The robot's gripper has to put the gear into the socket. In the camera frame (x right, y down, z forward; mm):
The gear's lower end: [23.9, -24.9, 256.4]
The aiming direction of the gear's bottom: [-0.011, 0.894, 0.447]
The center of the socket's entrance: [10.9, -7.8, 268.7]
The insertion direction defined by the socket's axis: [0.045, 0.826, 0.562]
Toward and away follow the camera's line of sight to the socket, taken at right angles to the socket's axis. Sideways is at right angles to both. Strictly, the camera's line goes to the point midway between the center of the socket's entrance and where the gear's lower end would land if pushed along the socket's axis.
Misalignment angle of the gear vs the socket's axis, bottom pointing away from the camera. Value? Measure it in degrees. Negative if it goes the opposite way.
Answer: -8
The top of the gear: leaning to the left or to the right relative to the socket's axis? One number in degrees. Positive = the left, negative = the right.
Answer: -3
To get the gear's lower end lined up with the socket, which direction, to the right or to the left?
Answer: Left
